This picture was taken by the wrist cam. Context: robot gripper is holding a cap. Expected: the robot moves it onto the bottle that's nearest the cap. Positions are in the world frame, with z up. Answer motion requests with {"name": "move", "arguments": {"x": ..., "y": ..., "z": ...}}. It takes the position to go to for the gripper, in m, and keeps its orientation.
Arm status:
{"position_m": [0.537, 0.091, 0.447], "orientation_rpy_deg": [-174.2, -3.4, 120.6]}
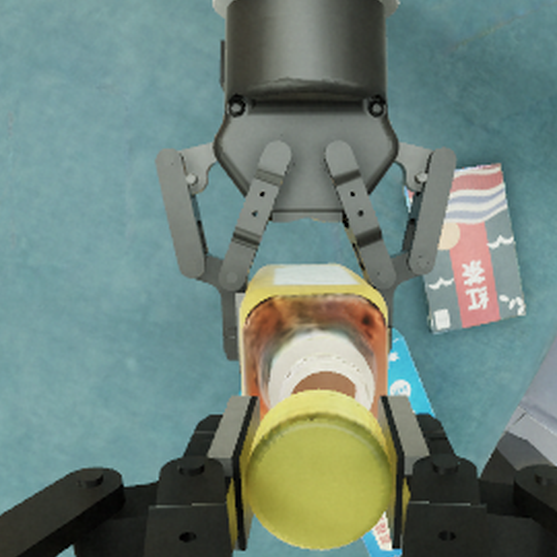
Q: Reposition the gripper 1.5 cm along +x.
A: {"name": "move", "arguments": {"x": 0.552, "y": 0.091, "z": 0.447}}

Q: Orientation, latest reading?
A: [-174.2, -3.4, 120.6]
